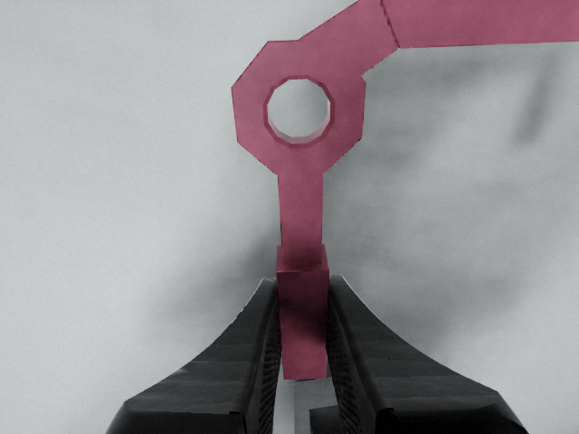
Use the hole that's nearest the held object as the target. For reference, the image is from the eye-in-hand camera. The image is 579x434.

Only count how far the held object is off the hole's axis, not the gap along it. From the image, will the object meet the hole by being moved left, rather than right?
No

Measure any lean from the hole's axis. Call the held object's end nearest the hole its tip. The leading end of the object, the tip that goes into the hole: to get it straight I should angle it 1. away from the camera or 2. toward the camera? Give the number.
2

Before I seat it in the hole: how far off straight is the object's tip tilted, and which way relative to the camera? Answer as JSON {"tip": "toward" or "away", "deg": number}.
{"tip": "away", "deg": 18}

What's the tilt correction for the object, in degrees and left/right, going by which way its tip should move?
7° right

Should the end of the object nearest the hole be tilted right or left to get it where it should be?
right

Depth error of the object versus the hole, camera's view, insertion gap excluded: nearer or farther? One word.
farther

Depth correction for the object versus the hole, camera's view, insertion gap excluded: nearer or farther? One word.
nearer

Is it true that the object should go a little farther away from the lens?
No
